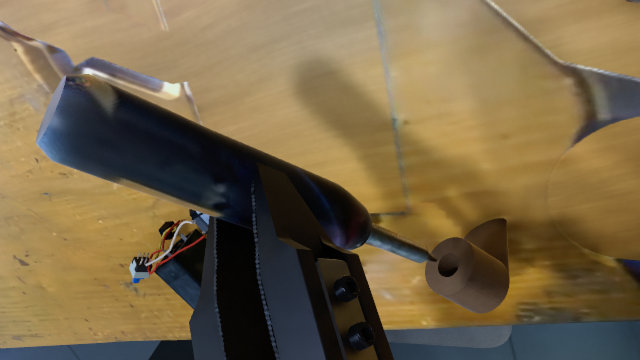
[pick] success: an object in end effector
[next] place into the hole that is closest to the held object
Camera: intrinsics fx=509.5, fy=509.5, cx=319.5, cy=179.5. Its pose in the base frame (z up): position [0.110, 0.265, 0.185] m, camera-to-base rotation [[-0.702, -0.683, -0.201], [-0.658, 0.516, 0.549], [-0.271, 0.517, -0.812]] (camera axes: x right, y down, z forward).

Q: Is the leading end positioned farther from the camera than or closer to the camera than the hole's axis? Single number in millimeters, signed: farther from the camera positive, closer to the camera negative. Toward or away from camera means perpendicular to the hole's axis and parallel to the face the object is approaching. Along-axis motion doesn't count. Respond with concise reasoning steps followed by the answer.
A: Leading end at (436, 260), hole at (448, 264)
Gap along the axis ≈ 2.2 mm
Pushed straight in, it lands at (440, 262)
Its miss has a component of 8.0 px farther from the camera
Scale that way ≈ 2.07 px/mm
Offset = 8.0 / 2.07 = 3.9 mm
Final answer: +3.9

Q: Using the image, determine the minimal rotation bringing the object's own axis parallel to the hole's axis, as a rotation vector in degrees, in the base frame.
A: [0, 7, -1]

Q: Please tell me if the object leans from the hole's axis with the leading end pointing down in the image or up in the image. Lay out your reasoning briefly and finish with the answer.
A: Leading end at (436, 260)
50 mm back along its center line: (333, 219)
If it were straight, that would be at (334, 201)
The difference has a component of 15.9 px down in the image
At about 3.24 px/mm, that's 15.9 / 3.24 = 4.9 mm
Its tail end leans asin(4.9 / 50) = 6° that way, so its leading end points up in the image
Final answer: Up

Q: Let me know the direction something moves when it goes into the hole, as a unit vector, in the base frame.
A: [-0.93, 0.00, -0.37]

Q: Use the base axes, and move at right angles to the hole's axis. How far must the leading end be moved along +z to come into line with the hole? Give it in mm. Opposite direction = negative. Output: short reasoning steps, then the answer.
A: Move down in the image ≈ -0.6 mm, along [-0.24, 0.76, 0.60]
Move farther from the camera ≈ -3.9 mm, along [0.28, 0.65, -0.71]
z: -0.6 × 0.6 + -3.9 × -0.71 = 2.4 mm
Final answer: +2.4

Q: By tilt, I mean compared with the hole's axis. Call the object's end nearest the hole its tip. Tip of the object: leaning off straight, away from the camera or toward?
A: Away
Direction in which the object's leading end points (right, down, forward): [0.76, 0.34, 0.55]
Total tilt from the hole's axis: 7 deg
